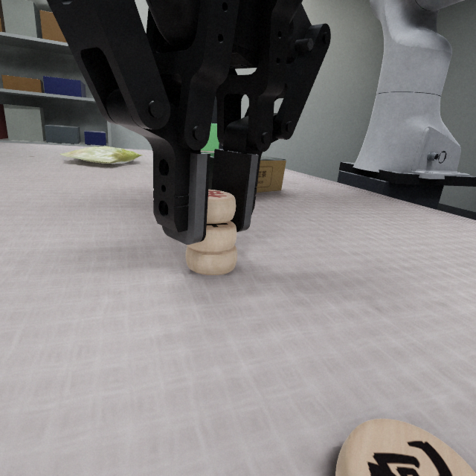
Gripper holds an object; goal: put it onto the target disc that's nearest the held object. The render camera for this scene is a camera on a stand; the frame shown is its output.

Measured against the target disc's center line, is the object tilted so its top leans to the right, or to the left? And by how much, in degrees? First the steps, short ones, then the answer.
Leading end at (208, 216)
10 mm back along its center line: (209, 195)
If it were straight, that would be at (209, 195)
The difference has a component of 0.2 px to the right
At about 2.21 px/mm, that's 0.2 / 2.21 = 0.1 mm
Its top leans asin(0.1 / 10) = 1° that way, so its leading end points to the left
=> 1° right

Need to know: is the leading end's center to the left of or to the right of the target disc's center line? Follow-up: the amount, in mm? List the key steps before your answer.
Leading end at (208, 216), target disc at (211, 222)
Gap along the axis ≈ 2.1 mm
Pushed straight on, it lands at (208, 221)
Its miss has a component of 3.0 px to the left
Scale that way ≈ 2.16 px/mm
Offset = 3.0 / 2.16 = 1.4 mm
=> 1.4 mm left

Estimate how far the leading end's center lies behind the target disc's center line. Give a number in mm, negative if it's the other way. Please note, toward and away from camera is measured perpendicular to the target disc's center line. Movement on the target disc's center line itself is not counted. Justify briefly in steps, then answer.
Leading end at (208, 216), target disc at (211, 222)
Gap along the axis ≈ 2.1 mm
Pushed straight on, it lands at (208, 221)
Its miss has a component of 1.2 px away from the viewer
Scale that way ≈ 0.61 px/mm
Offset = 1.2 / 0.61 = 2.0 mm
=> 2.0

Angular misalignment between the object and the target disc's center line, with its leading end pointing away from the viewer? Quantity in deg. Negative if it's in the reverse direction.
1
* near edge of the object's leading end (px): (207, 224)
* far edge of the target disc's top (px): (211, 215)
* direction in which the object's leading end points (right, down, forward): [-0.09, 0.94, 0.34]
